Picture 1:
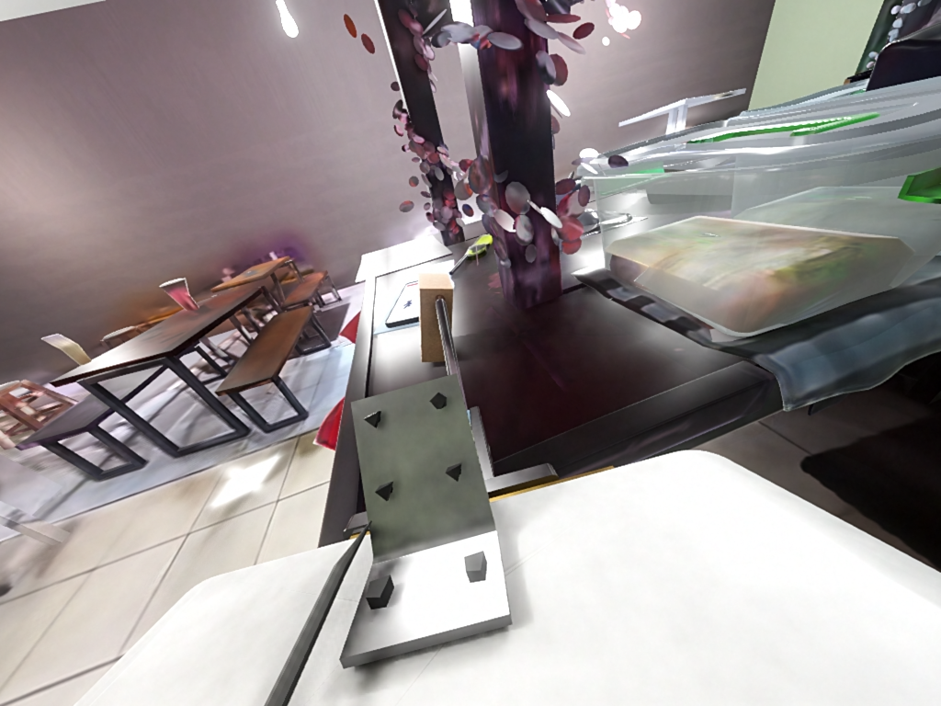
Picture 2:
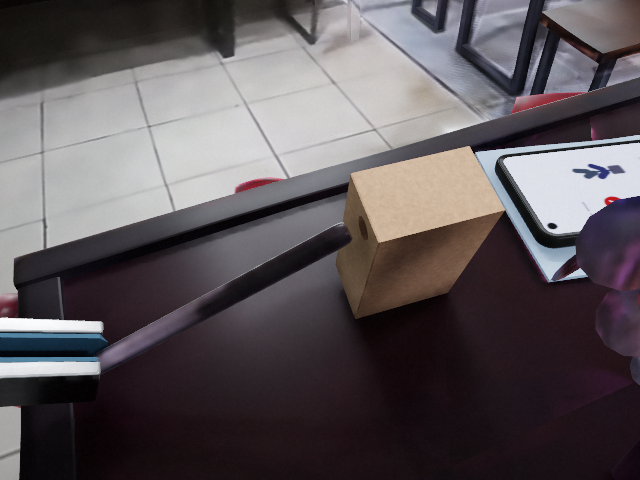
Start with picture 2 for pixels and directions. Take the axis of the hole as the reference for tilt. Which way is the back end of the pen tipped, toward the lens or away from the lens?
Away from the lens

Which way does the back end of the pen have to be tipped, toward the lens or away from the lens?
Toward the lens

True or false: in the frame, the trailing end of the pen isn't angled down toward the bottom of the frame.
False
